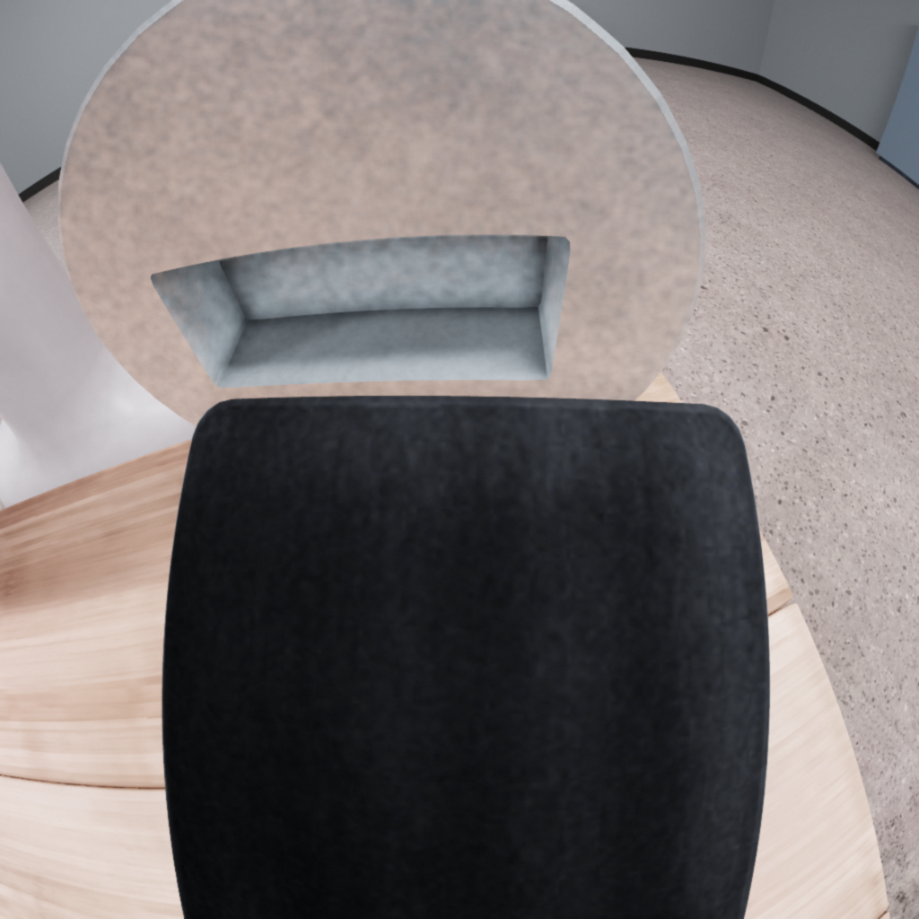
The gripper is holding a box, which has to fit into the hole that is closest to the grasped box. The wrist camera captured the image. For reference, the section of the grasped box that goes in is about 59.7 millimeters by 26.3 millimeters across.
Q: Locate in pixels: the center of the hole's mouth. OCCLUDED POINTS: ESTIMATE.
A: (351,321)

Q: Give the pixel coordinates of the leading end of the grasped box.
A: (464,438)

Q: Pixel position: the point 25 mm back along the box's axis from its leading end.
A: (462,647)

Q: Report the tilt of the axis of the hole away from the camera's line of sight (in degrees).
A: 44 deg

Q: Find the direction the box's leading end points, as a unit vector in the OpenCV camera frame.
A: [0.01, -0.93, 0.36]

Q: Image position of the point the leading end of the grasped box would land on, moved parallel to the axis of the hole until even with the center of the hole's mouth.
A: (467,331)

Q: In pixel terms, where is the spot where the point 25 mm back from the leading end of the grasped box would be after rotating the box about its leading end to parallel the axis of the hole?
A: (458,645)

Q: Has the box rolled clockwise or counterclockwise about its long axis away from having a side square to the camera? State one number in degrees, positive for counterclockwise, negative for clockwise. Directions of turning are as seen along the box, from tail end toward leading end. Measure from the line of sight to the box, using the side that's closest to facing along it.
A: +1

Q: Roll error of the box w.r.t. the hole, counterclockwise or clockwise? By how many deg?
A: clockwise, 1 deg

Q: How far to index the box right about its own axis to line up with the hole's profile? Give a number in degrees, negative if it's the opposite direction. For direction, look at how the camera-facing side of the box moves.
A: -1

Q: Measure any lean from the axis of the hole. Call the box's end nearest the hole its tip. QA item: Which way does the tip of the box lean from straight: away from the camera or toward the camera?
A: The tip leans 10° toward the camera.

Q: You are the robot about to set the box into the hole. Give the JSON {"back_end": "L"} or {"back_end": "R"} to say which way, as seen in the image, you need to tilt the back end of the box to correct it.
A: {"back_end": "L"}

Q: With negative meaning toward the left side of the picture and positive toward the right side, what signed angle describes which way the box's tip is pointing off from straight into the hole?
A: -3°
